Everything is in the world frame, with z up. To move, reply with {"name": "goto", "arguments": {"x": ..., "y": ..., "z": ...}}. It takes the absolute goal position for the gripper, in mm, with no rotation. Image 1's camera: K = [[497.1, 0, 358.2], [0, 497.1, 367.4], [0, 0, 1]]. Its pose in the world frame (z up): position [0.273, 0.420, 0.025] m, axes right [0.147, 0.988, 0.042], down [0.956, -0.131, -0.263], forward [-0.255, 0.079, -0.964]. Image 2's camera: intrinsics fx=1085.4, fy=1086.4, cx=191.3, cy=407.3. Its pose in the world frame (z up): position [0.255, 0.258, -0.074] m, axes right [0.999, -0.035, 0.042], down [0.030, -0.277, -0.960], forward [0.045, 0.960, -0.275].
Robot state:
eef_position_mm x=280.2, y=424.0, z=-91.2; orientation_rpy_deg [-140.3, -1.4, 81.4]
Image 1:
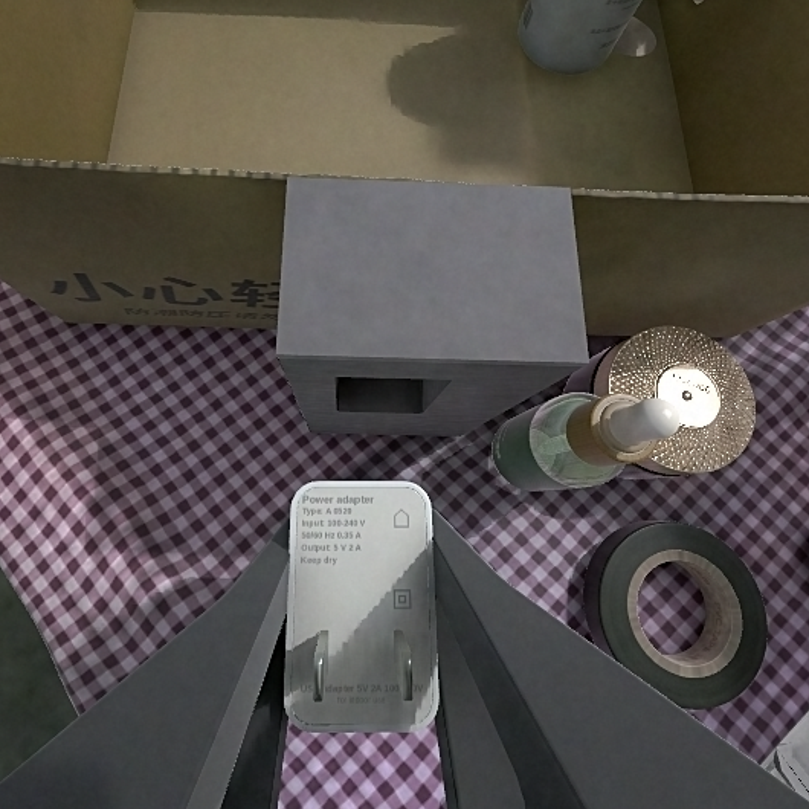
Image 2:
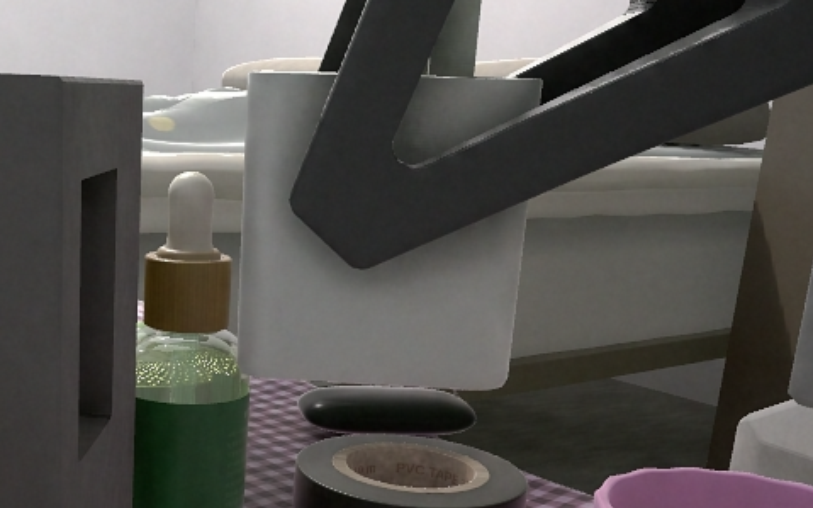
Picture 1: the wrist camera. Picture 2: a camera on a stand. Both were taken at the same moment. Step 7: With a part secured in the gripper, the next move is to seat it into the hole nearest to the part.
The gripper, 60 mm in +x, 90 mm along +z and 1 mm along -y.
{"name": "goto", "arguments": {"x": 340.2, "y": 423.0, "z": -1.2}}
